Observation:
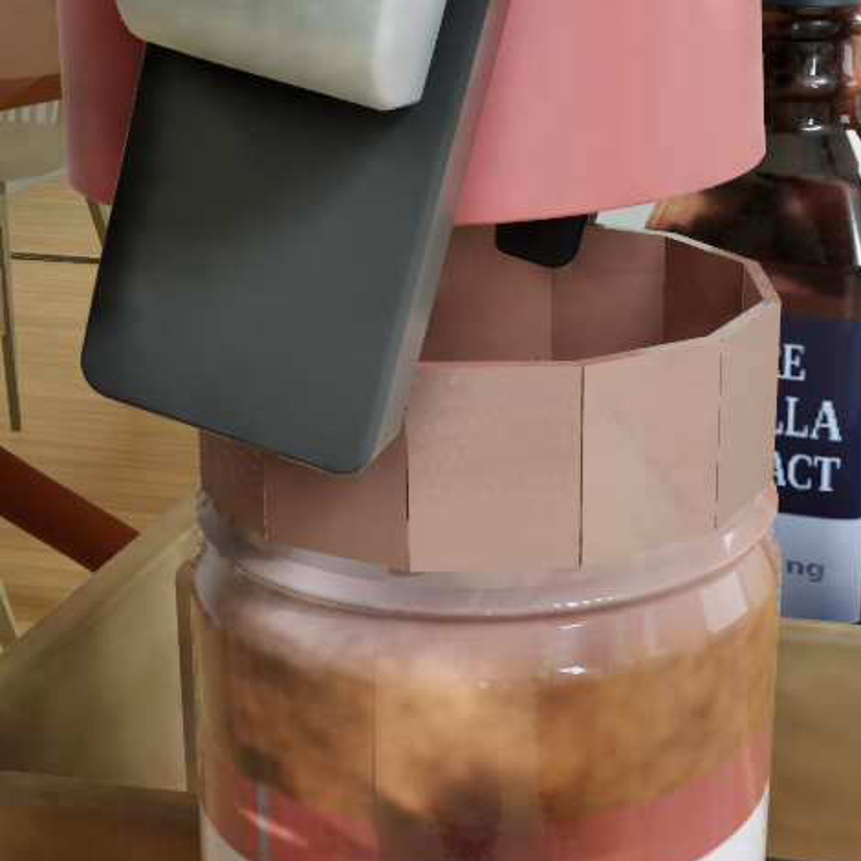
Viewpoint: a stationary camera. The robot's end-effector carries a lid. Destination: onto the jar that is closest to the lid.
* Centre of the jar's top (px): (490, 281)
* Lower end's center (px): (424, 155)
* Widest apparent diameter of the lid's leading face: 699 px
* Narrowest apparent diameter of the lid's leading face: 127 px
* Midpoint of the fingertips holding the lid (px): (367, 346)
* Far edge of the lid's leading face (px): (429, 103)
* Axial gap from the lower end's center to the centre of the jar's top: 1.1 cm
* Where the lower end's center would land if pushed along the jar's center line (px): (426, 288)
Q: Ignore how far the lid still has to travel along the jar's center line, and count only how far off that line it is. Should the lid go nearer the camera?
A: No
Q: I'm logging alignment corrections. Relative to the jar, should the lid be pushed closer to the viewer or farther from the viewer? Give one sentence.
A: It should be pushed farther from the viewer.
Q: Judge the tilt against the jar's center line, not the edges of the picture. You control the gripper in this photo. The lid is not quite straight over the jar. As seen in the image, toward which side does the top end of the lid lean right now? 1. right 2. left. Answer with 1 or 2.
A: 2
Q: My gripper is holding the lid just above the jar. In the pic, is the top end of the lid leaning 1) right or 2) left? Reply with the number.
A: 2
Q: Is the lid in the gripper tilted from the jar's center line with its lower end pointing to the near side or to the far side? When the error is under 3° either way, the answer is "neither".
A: neither
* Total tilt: 2°
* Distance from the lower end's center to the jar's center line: 0.6 cm
